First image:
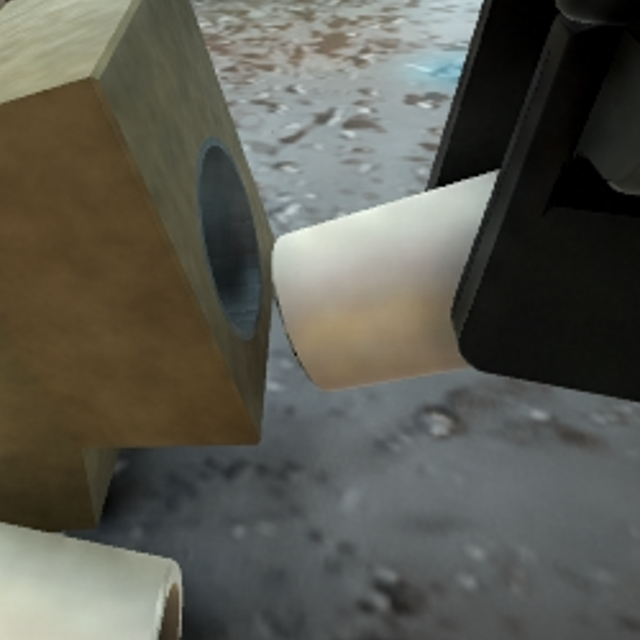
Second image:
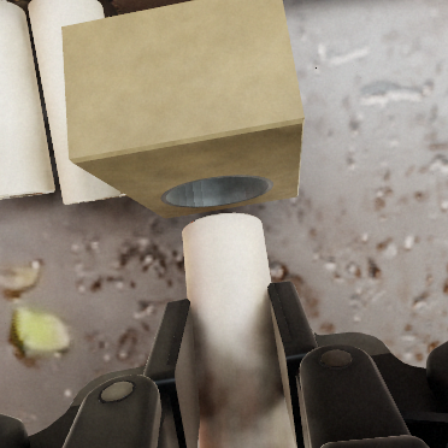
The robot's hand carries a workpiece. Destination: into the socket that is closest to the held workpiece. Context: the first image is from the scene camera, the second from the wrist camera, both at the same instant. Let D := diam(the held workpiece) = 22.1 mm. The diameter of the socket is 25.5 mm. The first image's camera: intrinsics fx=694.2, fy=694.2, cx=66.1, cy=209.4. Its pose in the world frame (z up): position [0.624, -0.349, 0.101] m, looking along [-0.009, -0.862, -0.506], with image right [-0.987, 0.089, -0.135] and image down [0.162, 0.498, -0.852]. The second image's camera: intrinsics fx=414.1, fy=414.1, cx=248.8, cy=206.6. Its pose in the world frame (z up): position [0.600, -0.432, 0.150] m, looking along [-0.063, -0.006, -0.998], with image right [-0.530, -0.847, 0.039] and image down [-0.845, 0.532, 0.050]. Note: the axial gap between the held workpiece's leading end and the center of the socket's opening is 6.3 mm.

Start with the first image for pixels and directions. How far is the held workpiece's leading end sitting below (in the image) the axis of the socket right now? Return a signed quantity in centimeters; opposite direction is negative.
1.15

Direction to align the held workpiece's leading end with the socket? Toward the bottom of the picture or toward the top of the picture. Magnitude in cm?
Up, 1.15 cm

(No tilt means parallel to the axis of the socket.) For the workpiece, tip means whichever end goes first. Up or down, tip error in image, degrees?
Down 7°

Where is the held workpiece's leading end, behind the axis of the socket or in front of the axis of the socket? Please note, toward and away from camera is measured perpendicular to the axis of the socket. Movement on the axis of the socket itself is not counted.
Behind

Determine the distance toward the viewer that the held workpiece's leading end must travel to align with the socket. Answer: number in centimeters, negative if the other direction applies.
0.73

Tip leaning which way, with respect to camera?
Away from the camera.

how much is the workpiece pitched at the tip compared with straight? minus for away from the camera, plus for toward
-6°

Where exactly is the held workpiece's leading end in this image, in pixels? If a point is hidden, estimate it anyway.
(304, 311)

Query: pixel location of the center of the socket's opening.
(232, 236)

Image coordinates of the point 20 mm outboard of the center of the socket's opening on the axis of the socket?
(390, 211)

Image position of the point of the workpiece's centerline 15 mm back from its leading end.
(417, 285)

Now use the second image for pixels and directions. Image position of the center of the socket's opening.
(218, 193)

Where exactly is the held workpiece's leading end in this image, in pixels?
(222, 227)

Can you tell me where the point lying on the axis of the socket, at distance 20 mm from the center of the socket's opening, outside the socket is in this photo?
(228, 273)

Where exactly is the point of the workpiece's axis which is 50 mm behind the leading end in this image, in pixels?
(246, 427)

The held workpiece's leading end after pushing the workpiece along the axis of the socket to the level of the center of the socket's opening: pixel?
(219, 205)

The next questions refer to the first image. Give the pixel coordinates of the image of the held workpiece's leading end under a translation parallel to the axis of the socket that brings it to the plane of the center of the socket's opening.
(259, 316)
